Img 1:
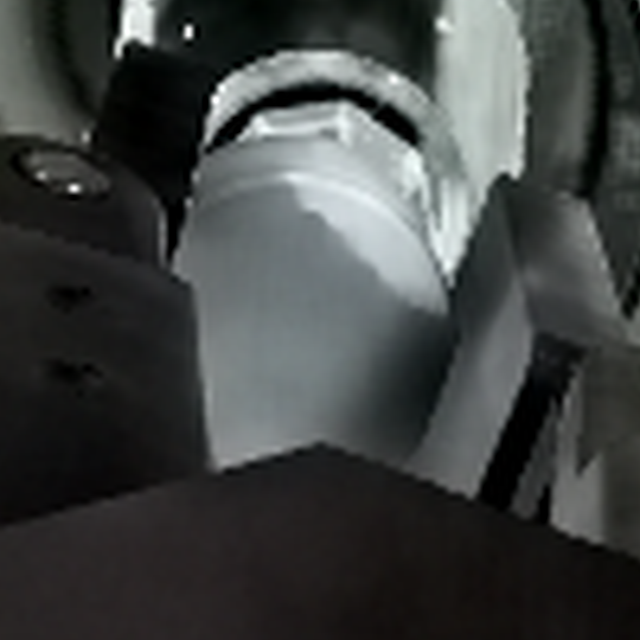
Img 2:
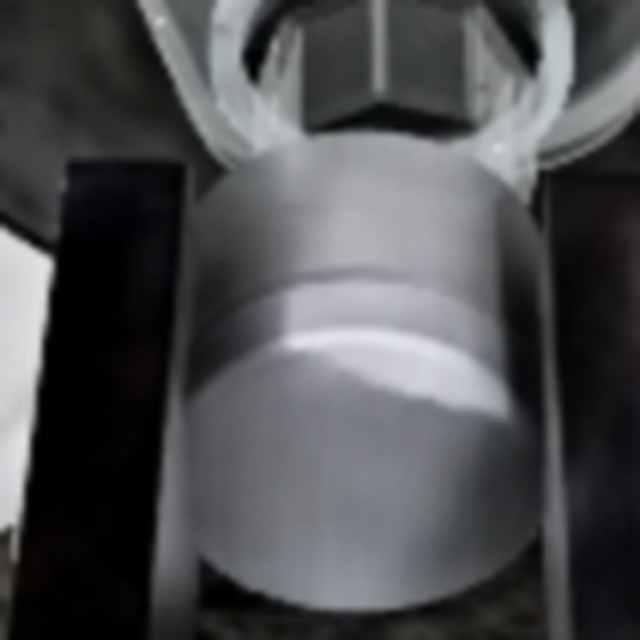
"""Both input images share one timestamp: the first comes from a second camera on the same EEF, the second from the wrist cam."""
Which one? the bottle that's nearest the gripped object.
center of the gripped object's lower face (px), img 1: (282, 287)
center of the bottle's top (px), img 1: (321, 243)
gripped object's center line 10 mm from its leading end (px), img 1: (284, 318)
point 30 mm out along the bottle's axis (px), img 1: (333, 357)
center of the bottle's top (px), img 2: (393, 193)
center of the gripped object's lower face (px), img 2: (362, 269)
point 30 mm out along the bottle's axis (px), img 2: (398, 557)
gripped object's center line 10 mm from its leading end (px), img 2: (361, 379)
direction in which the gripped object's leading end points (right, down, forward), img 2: [-0.05, -0.65, 0.76]
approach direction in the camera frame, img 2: [-0.06, -0.68, 0.73]
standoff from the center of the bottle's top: 3.4 mm
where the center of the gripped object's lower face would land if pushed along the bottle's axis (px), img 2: (362, 232)
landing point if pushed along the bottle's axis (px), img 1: (281, 275)
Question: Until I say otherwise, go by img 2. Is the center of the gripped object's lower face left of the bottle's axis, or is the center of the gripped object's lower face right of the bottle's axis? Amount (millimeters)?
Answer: 2.0 mm left
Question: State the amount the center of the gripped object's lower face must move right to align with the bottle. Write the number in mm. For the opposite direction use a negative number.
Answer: 2.0
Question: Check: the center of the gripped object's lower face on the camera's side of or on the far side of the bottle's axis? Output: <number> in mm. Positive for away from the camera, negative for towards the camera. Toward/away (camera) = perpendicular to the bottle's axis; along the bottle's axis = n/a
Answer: 3.3
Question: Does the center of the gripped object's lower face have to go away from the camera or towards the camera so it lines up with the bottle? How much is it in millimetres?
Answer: 3.3 mm towards
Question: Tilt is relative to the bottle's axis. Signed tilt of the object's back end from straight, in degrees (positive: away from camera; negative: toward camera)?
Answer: -2°
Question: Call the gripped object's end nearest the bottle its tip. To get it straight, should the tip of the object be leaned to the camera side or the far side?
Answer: Lean it 2° to the camera side.
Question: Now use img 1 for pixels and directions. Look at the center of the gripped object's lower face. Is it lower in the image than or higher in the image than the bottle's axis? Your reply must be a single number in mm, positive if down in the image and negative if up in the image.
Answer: 2.5
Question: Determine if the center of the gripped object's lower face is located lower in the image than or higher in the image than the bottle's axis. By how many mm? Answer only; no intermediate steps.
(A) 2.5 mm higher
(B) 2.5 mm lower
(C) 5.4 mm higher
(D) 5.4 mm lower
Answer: B
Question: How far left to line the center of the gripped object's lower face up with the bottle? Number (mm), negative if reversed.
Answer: -3.0
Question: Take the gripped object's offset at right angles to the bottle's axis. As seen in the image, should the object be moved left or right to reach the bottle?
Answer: Right
